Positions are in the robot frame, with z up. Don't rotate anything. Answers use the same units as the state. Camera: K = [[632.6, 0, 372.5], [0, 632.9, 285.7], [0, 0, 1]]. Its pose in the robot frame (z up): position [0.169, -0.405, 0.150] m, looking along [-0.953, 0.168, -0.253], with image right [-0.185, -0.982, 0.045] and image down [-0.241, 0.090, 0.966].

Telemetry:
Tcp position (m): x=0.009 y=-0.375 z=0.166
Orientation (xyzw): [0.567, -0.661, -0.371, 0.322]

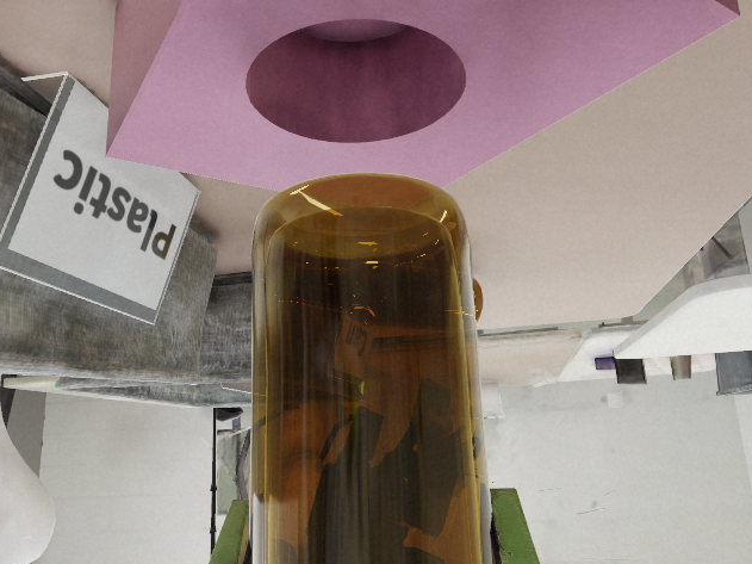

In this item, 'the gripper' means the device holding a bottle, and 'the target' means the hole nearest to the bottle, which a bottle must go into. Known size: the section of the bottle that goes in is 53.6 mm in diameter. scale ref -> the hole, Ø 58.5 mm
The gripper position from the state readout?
x=0.009 y=-0.375 z=0.166
